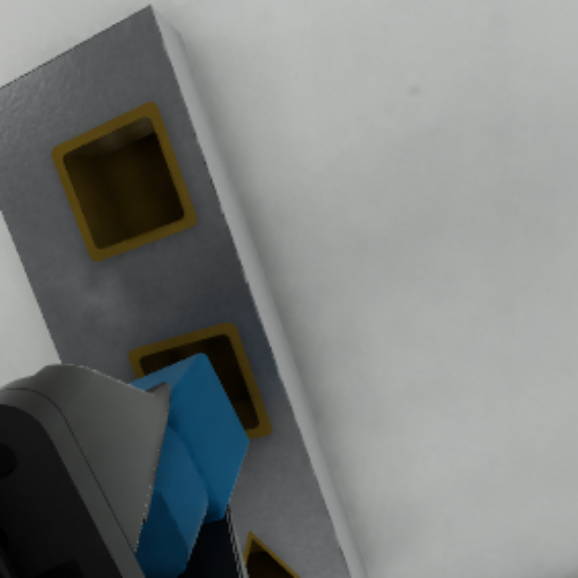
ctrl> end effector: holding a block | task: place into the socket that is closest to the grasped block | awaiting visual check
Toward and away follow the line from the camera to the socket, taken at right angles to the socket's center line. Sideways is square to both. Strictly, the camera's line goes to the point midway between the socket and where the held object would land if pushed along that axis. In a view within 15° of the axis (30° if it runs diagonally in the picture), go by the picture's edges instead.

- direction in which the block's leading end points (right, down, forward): [0.29, -0.19, 0.94]
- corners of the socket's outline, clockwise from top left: (137,357), (227,332), (261,426), (171,445)
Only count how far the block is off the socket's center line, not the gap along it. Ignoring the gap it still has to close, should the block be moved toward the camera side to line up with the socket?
Yes
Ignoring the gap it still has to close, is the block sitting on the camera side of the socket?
No
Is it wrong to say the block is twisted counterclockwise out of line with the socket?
No
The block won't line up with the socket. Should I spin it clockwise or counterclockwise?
Spin it 7° clockwise.
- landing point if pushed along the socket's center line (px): (194,396)
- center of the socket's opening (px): (198,391)
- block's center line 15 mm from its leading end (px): (169,436)
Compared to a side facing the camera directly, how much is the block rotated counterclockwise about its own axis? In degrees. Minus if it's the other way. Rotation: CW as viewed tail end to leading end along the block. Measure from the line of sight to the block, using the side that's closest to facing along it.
-32
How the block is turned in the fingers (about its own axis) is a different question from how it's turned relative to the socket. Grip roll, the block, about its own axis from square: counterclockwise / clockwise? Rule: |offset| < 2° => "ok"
ok
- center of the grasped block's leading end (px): (183,414)
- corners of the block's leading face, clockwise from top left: (119,386), (204,350), (252,444), (163,474)
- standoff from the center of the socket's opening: 14.0 mm
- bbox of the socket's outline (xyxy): [137, 332, 261, 445]
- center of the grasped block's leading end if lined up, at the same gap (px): (187,409)
